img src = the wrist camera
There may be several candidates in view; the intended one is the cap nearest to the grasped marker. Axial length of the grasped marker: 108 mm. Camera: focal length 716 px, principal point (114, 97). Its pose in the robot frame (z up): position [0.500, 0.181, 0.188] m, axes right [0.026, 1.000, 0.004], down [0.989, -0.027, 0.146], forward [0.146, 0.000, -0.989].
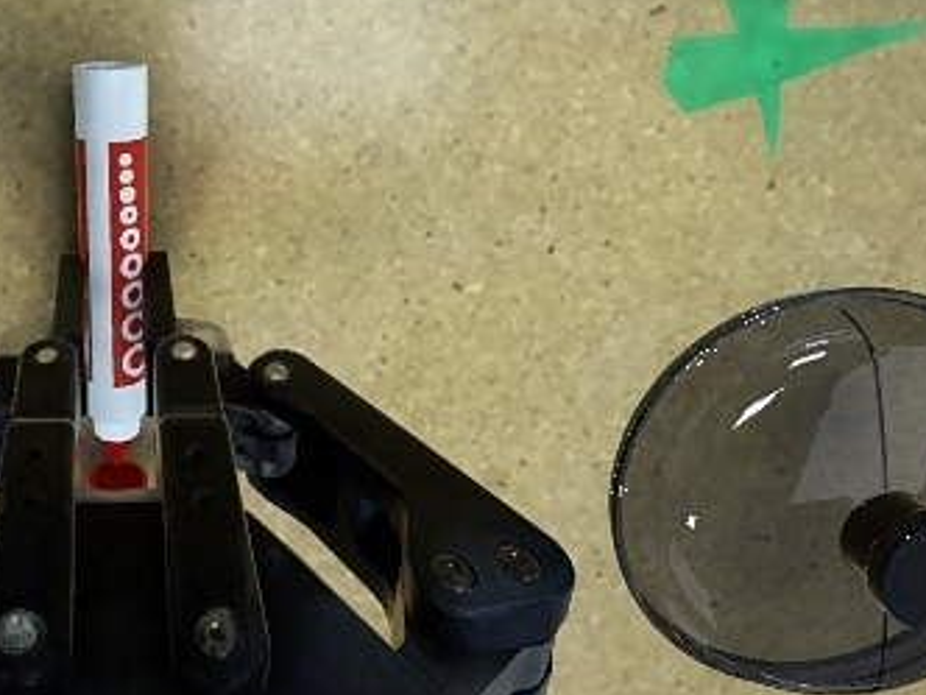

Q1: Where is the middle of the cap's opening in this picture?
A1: (117, 477)
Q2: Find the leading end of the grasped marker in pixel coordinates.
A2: (117, 461)
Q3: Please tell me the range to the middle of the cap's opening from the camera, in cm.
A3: 22.2 cm
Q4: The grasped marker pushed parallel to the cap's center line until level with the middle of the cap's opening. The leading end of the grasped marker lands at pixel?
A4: (118, 481)
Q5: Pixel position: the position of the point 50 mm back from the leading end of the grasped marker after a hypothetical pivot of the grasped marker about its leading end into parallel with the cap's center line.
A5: (112, 285)
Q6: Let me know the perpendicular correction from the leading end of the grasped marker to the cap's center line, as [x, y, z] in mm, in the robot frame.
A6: [0.0, 0.0, -1.6]
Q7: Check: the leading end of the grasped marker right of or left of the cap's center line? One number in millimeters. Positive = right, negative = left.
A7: 0
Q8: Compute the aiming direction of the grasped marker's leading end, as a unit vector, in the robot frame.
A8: [1.00, -0.01, -0.01]
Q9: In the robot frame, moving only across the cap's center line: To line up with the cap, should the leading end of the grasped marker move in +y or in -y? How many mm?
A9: 0 mm
